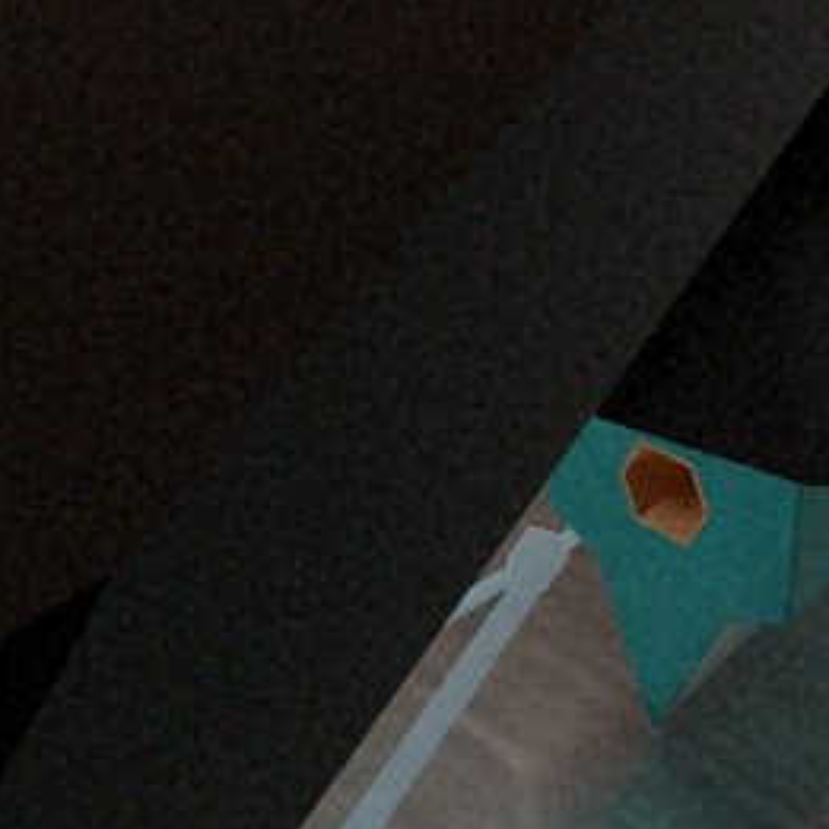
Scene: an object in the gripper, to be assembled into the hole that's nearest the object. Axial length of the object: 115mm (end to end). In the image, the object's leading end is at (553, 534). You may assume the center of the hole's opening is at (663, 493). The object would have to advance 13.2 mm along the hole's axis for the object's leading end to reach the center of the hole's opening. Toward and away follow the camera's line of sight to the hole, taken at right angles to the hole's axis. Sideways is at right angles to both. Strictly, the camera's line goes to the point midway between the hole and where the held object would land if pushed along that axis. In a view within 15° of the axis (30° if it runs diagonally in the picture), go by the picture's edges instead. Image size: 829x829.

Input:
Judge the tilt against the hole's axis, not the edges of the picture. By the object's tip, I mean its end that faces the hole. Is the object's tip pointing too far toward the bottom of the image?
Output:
No

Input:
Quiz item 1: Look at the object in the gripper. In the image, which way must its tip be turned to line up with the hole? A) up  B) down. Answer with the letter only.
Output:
B
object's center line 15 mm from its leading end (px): (457, 674)
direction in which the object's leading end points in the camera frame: [0.42, -0.70, 0.57]
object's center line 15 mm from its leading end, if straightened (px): (428, 630)
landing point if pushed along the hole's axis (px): (649, 460)
